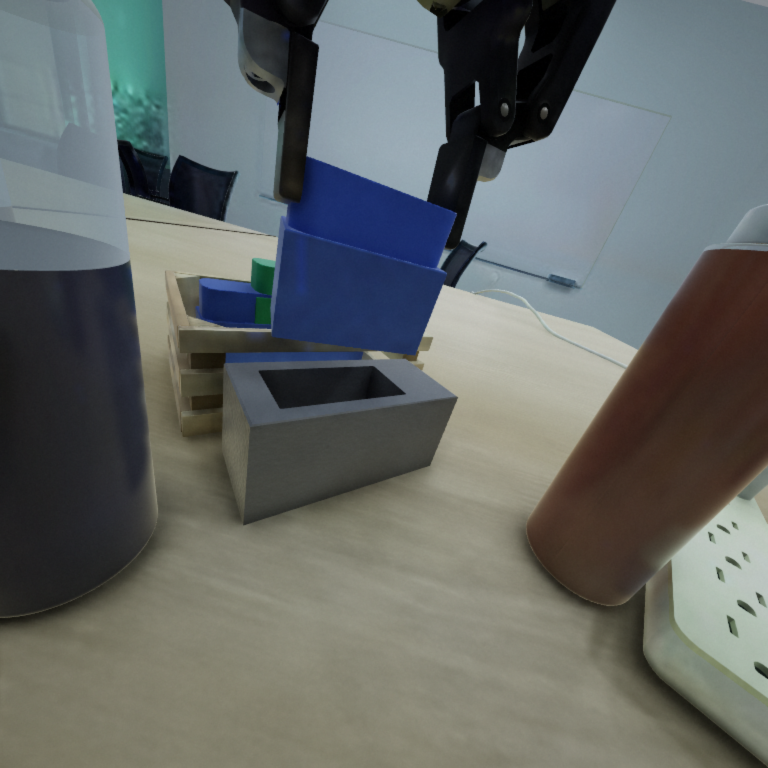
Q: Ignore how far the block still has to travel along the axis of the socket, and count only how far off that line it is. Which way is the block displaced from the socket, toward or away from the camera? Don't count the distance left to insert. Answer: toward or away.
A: away
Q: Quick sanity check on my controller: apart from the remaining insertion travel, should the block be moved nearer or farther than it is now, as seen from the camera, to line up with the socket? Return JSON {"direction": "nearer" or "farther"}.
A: {"direction": "nearer"}
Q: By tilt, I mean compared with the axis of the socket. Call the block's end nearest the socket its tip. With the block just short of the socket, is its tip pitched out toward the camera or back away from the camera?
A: Back away from the camera
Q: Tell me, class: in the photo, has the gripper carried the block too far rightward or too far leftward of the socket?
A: It has carried it too far leftward.
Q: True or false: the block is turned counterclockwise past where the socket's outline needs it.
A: False
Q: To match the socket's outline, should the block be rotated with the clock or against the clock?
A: against
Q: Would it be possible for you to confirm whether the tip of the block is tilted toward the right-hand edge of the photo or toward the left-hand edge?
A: It is tilted toward the left-hand edge.
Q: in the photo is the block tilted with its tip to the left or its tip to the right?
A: left
